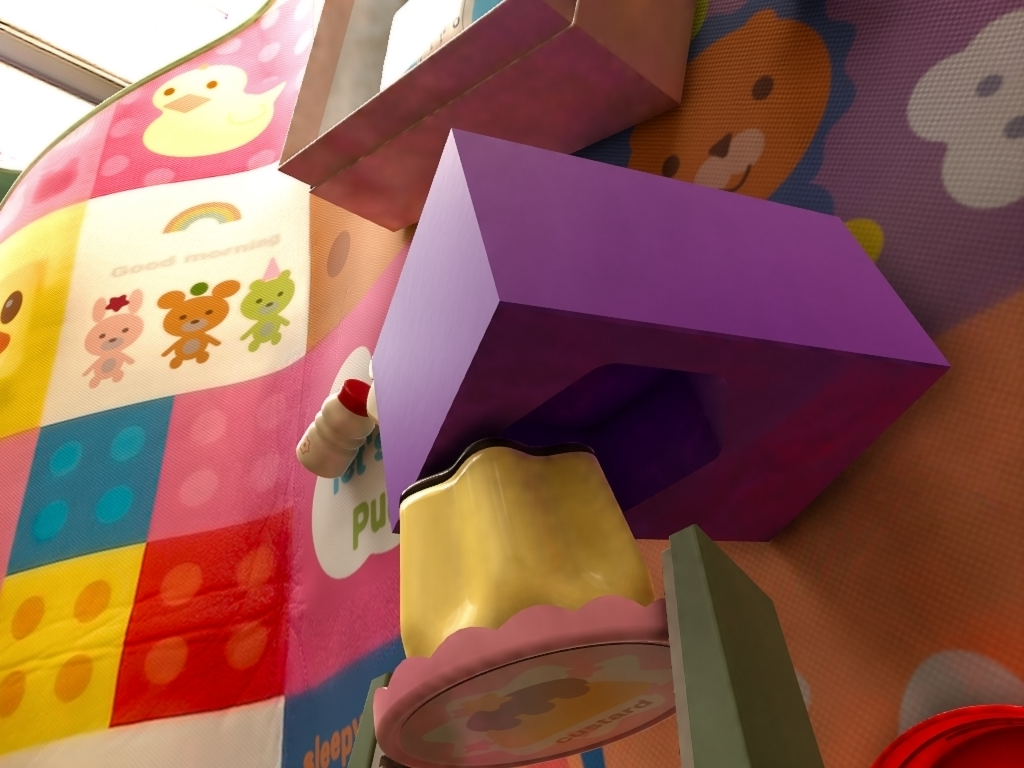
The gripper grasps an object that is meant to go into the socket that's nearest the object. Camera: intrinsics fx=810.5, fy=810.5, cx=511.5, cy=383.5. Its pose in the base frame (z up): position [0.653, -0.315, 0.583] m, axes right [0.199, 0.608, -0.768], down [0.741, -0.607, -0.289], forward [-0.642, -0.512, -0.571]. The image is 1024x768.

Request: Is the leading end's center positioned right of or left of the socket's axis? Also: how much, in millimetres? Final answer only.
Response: left, 23 mm
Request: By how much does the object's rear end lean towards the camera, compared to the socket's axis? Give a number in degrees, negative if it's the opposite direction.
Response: -0.9
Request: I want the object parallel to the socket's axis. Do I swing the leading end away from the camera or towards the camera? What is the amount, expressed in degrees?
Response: away, 0.9°
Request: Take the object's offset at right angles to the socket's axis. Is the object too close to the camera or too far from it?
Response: Too far
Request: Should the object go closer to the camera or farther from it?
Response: Closer
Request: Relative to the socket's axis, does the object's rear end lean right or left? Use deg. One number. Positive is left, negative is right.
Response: 0.1
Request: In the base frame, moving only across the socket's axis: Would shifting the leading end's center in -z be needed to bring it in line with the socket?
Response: yes
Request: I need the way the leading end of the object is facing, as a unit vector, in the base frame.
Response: [-1.00, 0.01, 0.01]
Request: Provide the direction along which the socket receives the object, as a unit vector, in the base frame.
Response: [-1.00, 0.00, 0.00]
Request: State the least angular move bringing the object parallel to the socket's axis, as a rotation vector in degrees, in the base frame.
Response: [0, -1, 1]
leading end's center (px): (502, 493)
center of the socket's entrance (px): (613, 447)
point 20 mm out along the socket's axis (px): (644, 535)
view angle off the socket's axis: 56.5°
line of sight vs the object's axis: 58.4°
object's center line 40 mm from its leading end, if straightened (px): (549, 695)
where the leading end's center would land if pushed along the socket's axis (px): (500, 483)
